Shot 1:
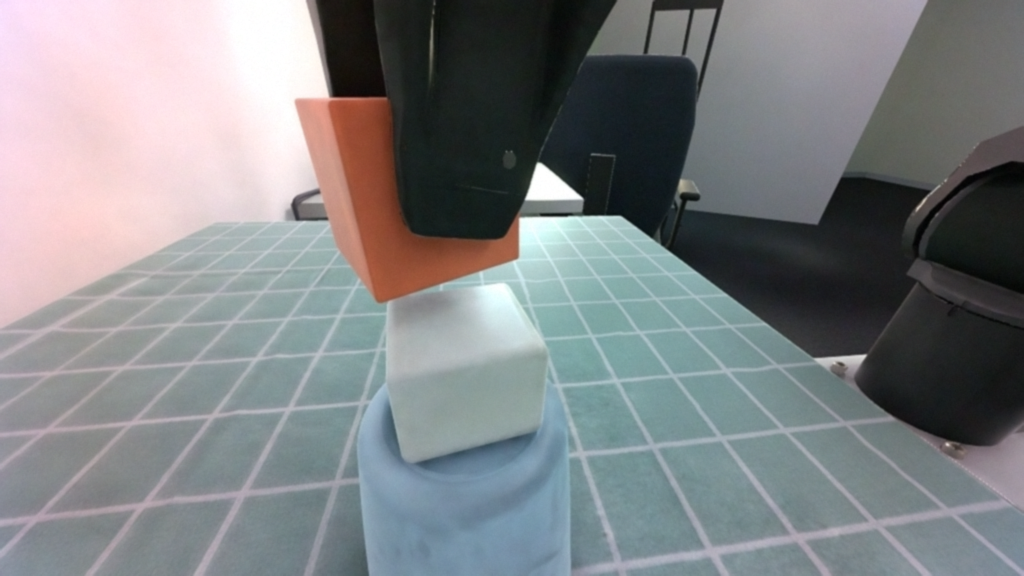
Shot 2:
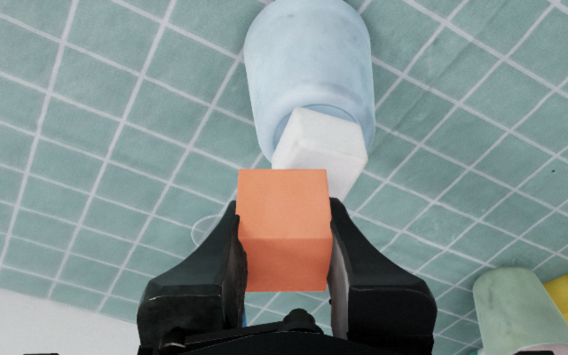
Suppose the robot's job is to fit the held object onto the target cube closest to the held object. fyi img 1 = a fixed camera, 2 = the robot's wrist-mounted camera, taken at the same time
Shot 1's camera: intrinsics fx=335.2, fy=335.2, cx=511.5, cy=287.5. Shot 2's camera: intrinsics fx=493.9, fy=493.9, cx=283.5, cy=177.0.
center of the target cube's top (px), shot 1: (460, 318)
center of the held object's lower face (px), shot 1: (425, 254)
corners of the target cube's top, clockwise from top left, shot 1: (387, 294), (507, 279), (551, 348), (386, 380)
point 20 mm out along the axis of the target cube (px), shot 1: (455, 240)
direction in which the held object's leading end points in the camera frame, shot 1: [0.00, 0.87, 0.50]
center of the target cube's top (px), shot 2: (319, 179)
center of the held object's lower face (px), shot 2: (282, 198)
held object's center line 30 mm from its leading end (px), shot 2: (283, 256)
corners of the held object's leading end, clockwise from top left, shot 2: (238, 168), (326, 168), (320, 224), (242, 224)
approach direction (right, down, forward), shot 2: [-0.02, -0.68, 0.73]
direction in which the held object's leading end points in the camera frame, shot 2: [-0.01, -0.71, 0.71]
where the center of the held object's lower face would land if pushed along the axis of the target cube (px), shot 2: (281, 180)
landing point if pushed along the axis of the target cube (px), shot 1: (429, 290)

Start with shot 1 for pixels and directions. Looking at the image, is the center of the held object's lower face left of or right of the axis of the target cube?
left

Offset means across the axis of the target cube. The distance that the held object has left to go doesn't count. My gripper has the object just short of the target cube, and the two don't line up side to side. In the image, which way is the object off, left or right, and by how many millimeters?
Left, 7.1 mm

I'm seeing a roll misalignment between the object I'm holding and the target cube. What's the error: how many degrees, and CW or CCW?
19° CCW

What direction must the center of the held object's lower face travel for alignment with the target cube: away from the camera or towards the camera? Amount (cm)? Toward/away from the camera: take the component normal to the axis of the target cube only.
towards, 1.50 cm

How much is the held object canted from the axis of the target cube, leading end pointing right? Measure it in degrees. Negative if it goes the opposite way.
2

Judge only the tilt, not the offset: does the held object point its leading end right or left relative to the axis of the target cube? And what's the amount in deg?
right, 2°

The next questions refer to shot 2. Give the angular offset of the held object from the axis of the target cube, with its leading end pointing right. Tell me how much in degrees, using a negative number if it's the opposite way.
1
